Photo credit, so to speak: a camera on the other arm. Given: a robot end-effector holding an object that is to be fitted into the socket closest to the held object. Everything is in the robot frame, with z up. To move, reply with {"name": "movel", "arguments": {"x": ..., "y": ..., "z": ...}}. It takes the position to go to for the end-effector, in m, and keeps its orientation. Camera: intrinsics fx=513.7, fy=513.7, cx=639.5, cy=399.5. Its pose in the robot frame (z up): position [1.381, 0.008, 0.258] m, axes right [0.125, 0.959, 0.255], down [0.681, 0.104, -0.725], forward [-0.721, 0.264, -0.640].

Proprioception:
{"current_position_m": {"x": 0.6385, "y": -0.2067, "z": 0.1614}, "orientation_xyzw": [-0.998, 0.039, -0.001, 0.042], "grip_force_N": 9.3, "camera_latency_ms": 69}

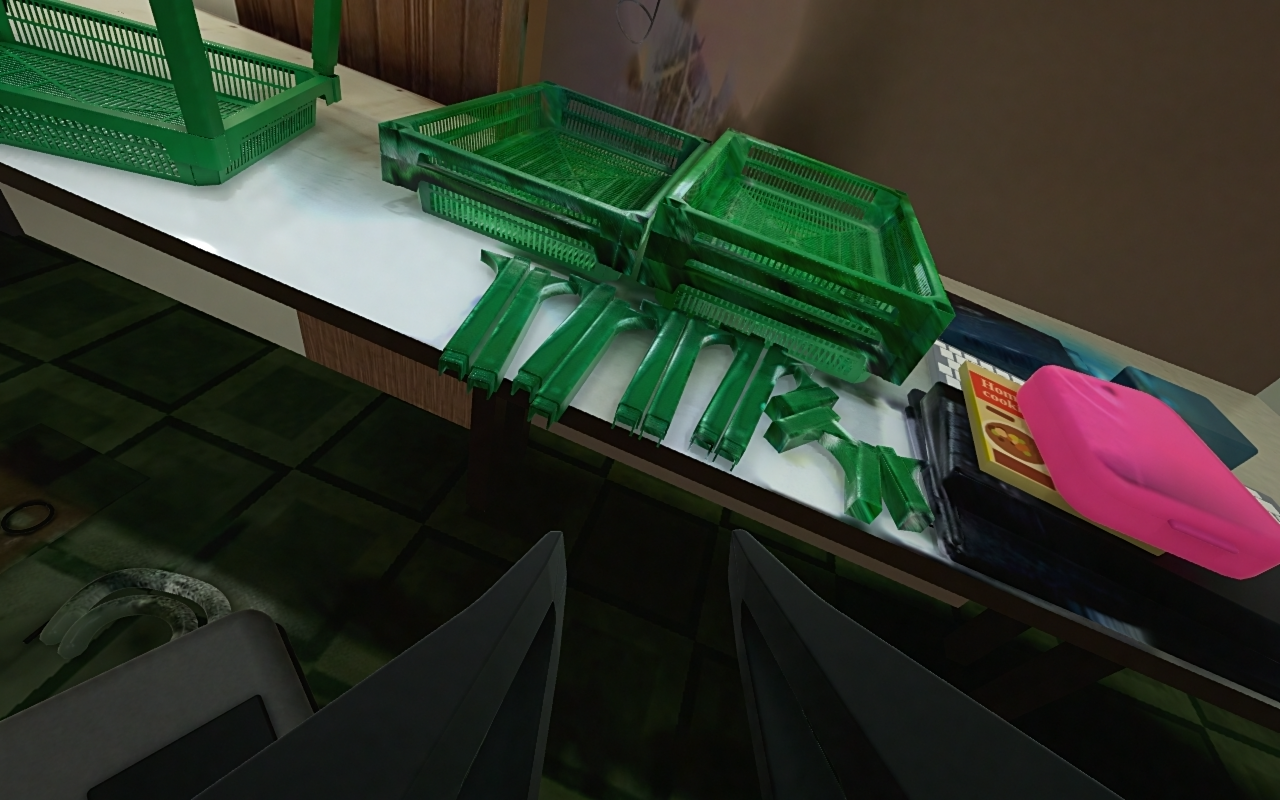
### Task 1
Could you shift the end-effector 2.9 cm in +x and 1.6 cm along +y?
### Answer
{"name": "movel", "arguments": {"x": 0.6675, "y": -0.1907, "z": 0.1614}}
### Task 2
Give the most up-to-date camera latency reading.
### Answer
69 ms
